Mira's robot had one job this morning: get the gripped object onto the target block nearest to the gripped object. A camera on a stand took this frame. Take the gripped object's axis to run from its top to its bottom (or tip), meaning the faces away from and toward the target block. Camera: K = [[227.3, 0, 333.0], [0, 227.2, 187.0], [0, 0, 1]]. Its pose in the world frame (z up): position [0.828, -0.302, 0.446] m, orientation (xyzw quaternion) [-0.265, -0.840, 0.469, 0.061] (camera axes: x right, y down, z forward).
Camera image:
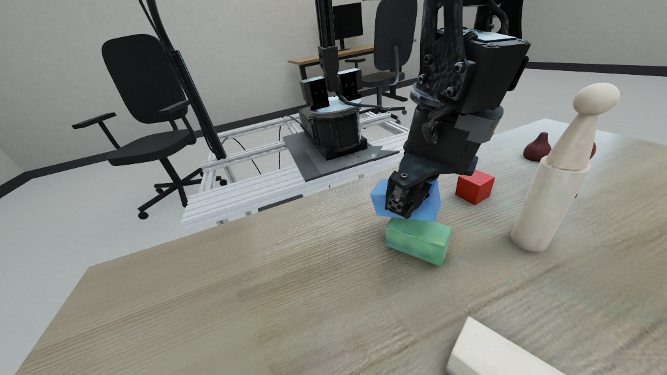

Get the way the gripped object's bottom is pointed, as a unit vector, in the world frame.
[-0.14, 0.17, -0.98]

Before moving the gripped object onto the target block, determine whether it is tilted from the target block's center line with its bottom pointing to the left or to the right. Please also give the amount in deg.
13 degrees right

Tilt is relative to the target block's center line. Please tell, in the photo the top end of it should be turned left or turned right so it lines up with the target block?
right

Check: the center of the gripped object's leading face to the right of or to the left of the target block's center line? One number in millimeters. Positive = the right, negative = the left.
-10.1

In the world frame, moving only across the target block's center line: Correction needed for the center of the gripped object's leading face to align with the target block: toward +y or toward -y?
+y

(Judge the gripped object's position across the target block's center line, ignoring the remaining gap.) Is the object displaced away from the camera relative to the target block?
Yes

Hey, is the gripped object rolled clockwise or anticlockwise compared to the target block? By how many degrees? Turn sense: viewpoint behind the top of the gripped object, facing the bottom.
1 degree anticlockwise

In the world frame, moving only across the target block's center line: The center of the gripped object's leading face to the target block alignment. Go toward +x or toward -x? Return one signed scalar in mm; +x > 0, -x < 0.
-0.9
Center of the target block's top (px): (417, 226)
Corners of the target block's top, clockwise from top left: (396, 209), (452, 226), (444, 247), (384, 226)
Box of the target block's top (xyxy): [384, 209, 452, 247]
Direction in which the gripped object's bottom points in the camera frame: [0.35, 0.82, 0.46]
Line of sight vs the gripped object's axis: 52 degrees
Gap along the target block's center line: 14.0 mm
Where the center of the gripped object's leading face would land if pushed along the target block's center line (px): (407, 220)
